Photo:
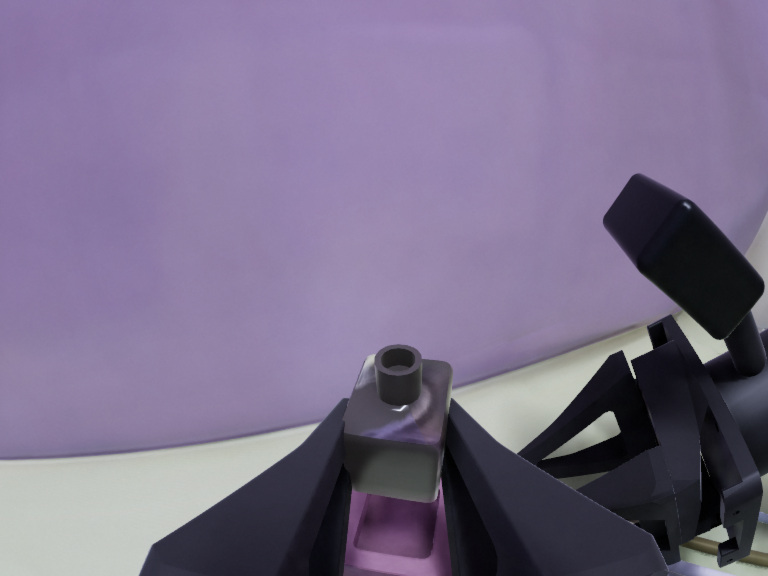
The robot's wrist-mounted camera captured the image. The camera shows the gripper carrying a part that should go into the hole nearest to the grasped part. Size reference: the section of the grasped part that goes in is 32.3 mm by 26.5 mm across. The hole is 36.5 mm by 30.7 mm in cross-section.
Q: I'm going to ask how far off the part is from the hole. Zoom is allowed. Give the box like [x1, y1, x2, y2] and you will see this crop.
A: [200, 246, 530, 576]
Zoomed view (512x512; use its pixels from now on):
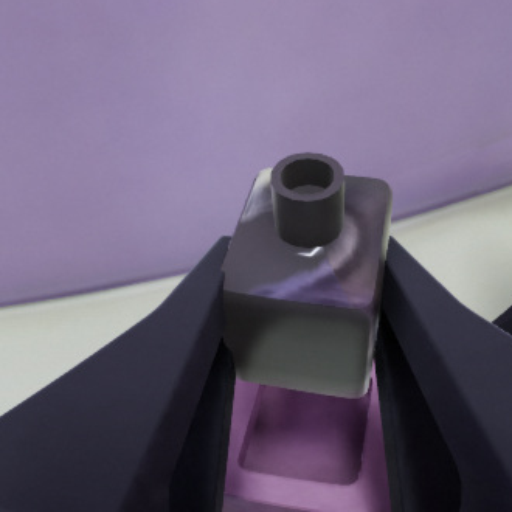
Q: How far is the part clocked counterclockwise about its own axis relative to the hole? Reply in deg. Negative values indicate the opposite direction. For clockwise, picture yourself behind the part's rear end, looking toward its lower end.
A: -1
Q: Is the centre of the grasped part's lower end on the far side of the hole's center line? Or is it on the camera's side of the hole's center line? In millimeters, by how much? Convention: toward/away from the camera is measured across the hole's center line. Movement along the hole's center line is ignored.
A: 4.1 mm to the camera's side
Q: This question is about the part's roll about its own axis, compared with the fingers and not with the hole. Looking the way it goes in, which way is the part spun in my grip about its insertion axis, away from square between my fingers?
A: Clockwise
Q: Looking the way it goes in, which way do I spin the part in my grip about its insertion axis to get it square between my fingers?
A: Counterclockwise
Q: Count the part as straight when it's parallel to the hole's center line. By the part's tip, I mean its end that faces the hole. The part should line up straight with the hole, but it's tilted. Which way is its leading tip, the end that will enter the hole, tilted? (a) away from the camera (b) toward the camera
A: a
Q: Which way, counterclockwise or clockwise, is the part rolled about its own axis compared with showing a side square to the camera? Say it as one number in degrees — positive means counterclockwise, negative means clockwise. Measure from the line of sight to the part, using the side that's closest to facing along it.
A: -9
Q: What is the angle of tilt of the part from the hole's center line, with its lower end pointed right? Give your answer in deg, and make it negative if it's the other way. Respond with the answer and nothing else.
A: 0
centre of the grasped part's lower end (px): (312, 327)
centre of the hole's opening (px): (308, 420)
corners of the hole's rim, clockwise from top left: (266, 358), (374, 373), (358, 487), (234, 468)
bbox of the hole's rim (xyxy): [234, 358, 374, 487]
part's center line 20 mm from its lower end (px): (314, 266)
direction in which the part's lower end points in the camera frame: [0.01, 0.86, 0.52]
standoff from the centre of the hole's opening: 46.5 mm
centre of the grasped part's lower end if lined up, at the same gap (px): (313, 312)
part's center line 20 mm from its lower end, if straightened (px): (314, 260)
